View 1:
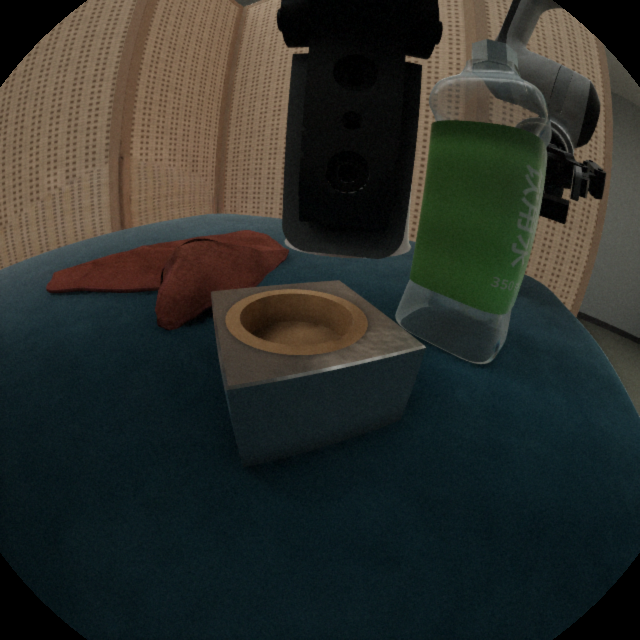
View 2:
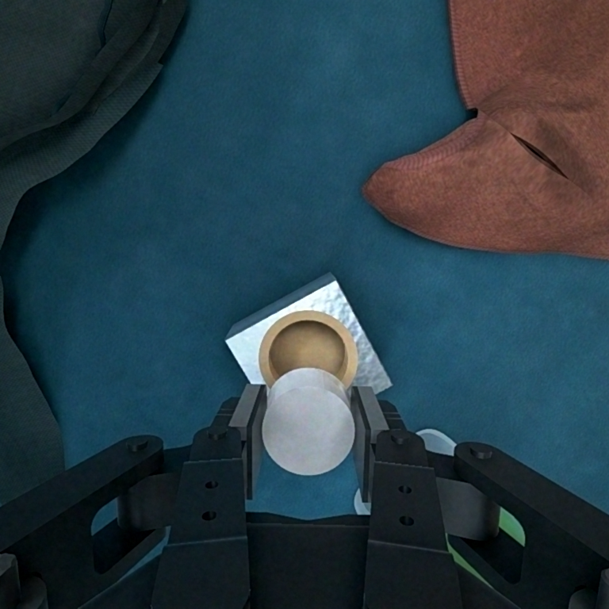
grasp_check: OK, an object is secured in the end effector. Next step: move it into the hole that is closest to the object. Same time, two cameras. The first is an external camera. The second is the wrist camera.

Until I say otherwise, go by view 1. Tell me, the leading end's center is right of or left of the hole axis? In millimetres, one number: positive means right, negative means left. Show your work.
Leading end at (348, 240), hole at (297, 314)
Gap along the axis ≈ 23.6 mm
Pushed straight in, it lands at (338, 320)
Its miss has a component of 42.2 px right
Scale that way ≈ 3.41 px/mm
Offset = 42.2 / 3.41 = 12.4 mm
So: 12.4
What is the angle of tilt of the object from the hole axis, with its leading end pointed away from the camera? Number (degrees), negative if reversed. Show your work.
If it were straight, the object would be seen about 80° from end-on
It's seen about 77° from end-on
Its rear end leans 80 - 77 = 3° towards the camera, so its leading end points away from the camera
So: 3
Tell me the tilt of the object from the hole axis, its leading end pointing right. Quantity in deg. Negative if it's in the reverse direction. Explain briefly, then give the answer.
Leading end at (348, 240)
10 mm back along its center line: (349, 202)
If it were straight, that would be at (352, 202)
The difference has a component of 2.8 px left
At about 3.97 px/mm, that's 2.8 / 3.97 = 0.7 mm
Its rear end leans asin(0.7 / 10) = 4° that way, so its leading end points right
So: 4
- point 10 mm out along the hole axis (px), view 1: (298, 283)
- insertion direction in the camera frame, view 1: [-0.08, 0.88, 0.46]
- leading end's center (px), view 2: (309, 411)
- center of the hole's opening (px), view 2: (308, 359)
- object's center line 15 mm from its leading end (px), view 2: (308, 427)
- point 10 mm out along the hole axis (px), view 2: (309, 367)
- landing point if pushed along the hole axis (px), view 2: (306, 387)
